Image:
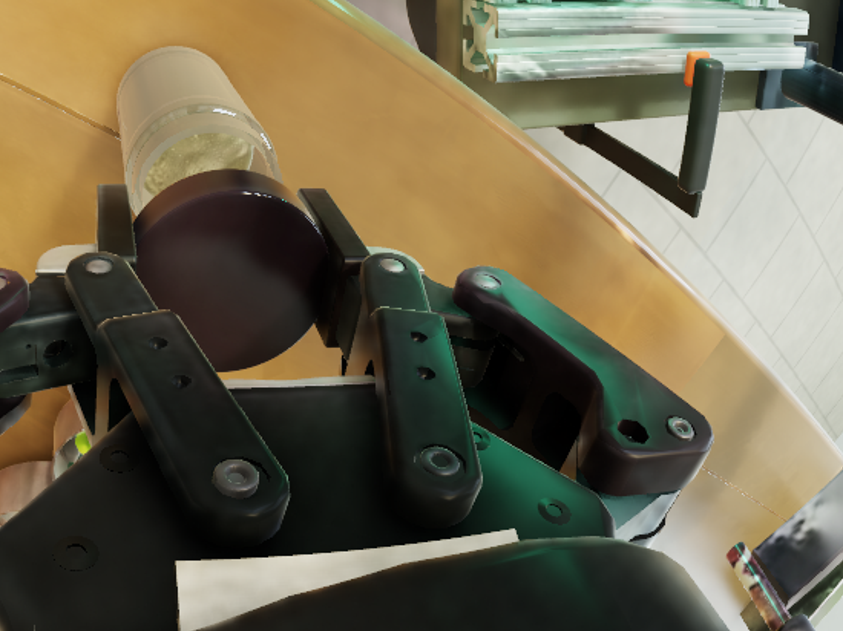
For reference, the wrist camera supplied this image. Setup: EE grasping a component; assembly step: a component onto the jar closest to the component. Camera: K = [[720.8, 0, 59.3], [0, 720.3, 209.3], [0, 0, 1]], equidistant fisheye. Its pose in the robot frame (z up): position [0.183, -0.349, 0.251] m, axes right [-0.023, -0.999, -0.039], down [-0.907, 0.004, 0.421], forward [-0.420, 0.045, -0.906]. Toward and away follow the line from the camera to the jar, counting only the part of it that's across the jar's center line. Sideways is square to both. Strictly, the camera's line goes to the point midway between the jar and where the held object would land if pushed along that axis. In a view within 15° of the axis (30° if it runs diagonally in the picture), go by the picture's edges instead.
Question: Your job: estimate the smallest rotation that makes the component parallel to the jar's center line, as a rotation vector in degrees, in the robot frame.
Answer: [0, 0, 0]

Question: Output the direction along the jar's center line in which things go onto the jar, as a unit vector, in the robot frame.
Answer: [0.00, 0.00, -1.00]

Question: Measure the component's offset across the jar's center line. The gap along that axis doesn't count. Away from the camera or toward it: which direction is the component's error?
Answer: Away from the camera.

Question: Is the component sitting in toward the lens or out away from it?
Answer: out

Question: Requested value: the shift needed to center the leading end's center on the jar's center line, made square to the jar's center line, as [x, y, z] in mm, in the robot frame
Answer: [3.4, -1.2, 0.0]

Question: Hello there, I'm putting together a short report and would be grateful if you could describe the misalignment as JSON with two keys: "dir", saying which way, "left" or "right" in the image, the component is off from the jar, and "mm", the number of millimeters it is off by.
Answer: {"dir": "left", "mm": 2.4}

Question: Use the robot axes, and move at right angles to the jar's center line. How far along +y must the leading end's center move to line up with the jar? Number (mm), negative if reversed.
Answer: -1.2
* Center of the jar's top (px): (209, 197)
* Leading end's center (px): (221, 261)
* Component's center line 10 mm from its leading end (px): (228, 284)
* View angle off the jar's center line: 26 degrees
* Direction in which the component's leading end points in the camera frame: [0.04, -0.42, 0.91]
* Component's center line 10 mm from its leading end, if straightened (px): (228, 284)
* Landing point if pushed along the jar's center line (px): (204, 209)
